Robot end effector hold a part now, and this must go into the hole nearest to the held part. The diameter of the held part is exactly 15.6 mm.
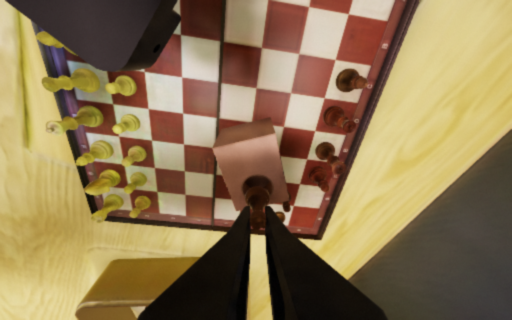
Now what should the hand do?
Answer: It's lined up and straight, so guide it straight in.

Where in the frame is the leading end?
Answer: [257, 196]

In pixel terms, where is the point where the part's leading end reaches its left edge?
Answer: [245, 196]

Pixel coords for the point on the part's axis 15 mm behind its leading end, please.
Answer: [257, 211]

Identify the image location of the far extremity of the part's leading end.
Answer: [257, 205]

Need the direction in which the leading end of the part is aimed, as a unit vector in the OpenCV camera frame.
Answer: [-0.01, -0.43, 0.90]

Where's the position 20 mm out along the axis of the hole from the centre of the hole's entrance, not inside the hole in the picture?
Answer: [258, 208]

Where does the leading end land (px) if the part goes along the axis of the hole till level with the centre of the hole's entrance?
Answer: [257, 188]

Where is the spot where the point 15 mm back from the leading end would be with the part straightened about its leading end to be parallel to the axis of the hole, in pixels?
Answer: [257, 212]

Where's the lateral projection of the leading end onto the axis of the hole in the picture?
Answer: [257, 196]
